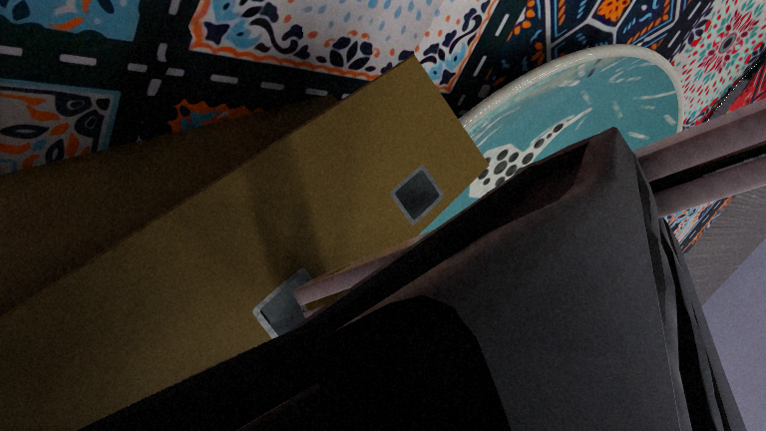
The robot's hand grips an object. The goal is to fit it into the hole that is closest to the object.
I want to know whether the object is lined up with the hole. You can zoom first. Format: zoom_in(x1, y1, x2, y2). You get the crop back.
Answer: zoom_in(210, 220, 380, 390)
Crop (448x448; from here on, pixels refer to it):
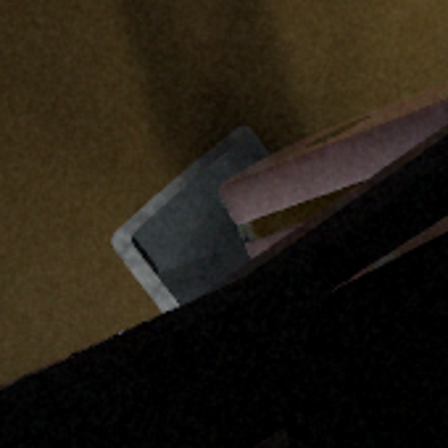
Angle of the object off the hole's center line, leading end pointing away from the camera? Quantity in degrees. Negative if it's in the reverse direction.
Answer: -8.0
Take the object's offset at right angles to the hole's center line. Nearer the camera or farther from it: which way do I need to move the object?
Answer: Nearer the camera.
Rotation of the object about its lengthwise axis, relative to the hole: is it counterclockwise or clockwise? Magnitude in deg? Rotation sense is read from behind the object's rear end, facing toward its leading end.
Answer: clockwise, 11.6°
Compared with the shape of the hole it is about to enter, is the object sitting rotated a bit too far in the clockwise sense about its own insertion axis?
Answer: Yes
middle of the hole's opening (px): (218, 230)
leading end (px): (268, 212)
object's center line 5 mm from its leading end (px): (308, 198)
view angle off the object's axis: 39.0°
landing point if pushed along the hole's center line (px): (257, 216)
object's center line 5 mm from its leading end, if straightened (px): (301, 199)
